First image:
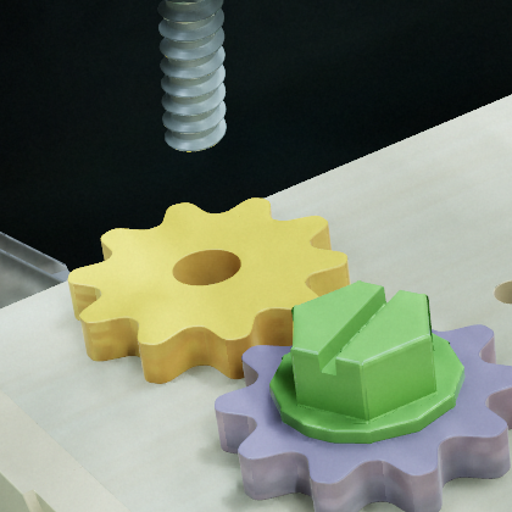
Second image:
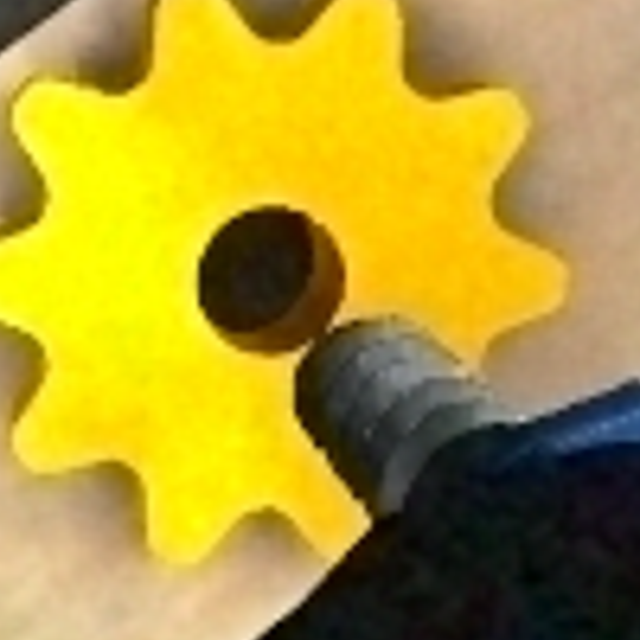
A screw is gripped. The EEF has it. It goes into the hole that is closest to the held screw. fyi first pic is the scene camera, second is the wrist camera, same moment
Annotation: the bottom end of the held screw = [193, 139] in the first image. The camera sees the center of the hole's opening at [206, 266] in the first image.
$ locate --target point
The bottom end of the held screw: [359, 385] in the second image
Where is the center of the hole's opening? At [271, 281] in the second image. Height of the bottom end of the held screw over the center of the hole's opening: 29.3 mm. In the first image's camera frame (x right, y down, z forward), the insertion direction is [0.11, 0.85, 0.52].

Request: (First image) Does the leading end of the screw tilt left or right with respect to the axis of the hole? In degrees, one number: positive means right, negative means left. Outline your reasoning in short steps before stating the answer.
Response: Leading end at [193, 139]
20 mm back along its center line: [191, 49]
If it were straight, that would be at [178, 41]
The difference has a component of 11.1 px right
At about 5.58 px/mm, that's 11.1 / 5.58 = 2.0 mm
Its tail end leans asin(2.0 / 20) = 6° that way, so its leading end points left
Answer: -6
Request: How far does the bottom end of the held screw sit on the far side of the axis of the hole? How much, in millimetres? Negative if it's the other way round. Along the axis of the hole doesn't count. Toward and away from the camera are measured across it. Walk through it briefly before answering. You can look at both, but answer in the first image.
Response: The first image: leading end at [193, 139], hole at [206, 266]
The second image: leading end at [359, 385], hole at [271, 281]
Let g be the gap along the axis, d the offset away from the first image's camera, and s the offset to the right in the first image
s ≈ 1.4 mm
In the first image it looks 23.7 mm out along the axis: 0.86 g + 0.51 d = 23.7
In the second image it looks 10.0 mm out along the axis: 0.23 g - 0.79 d + 0.56 s = 10.0
Solving: g = 29.4 mm, d = -3.1 mm
Answer: -3.1
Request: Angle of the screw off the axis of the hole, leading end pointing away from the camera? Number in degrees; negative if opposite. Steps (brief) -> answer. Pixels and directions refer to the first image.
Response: Leading end at [193, 139]
20 mm back along its center line: [191, 49]
If it were straight, that would be at [178, 41]
The difference has a component of 8.0 px toward the camera
At about 2.34 px/mm, that's 8.0 / 2.34 = 3.4 mm
Its tail end leans asin(3.4 / 20) = 10° that way, so its leading end points away from the camera
Answer: +10
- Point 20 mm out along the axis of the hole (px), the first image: [192, 176]
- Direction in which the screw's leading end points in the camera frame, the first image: [-0.01, 0.76, 0.65]
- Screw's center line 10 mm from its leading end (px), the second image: [406, 437]
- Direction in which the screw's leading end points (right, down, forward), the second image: [-0.25, -0.35, 0.90]
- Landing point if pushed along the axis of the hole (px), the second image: [290, 312]
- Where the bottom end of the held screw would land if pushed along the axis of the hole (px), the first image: [214, 273]
